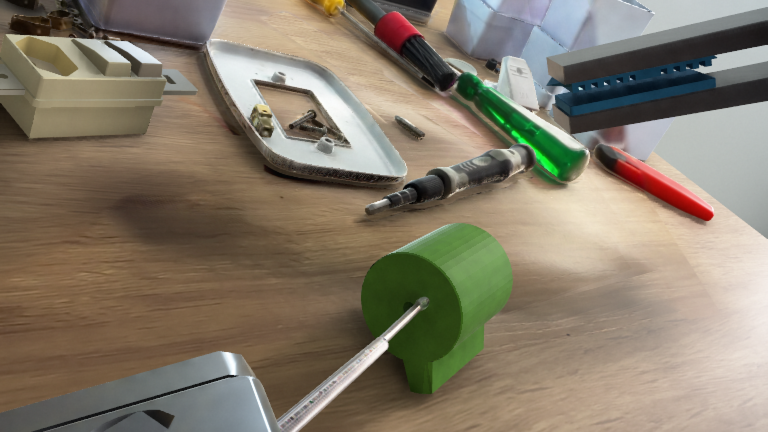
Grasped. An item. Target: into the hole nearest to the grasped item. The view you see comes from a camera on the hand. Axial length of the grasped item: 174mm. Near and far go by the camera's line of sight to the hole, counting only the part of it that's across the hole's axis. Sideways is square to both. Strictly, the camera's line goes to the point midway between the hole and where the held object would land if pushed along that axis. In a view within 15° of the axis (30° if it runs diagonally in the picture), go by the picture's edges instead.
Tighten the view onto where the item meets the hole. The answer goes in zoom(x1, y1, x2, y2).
zoom(370, 270, 470, 370)
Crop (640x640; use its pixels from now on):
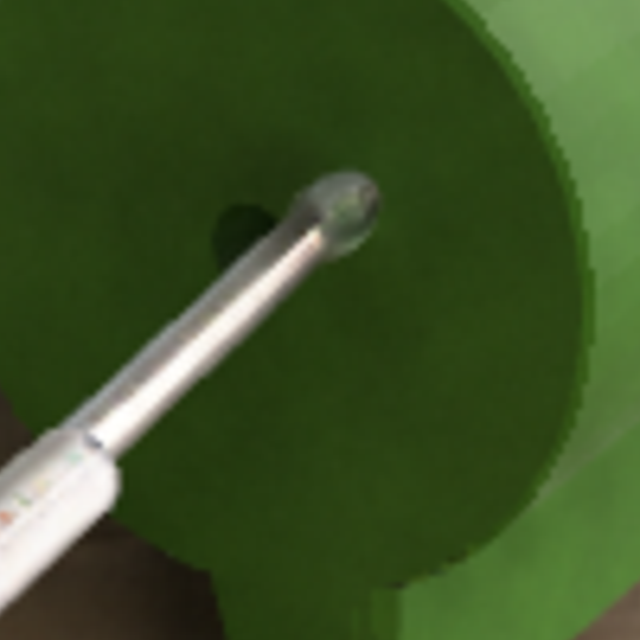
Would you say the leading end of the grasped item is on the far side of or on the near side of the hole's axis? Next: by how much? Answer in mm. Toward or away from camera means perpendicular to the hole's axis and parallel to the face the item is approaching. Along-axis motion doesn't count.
8 mm to the near side
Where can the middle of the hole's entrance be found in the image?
(250, 248)
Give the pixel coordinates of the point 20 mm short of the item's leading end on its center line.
(189, 344)
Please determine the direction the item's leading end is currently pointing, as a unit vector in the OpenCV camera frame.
[0.46, -0.28, 0.84]
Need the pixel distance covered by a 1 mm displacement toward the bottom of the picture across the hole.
18.5
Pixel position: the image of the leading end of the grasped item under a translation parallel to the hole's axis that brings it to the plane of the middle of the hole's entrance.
(356, 196)
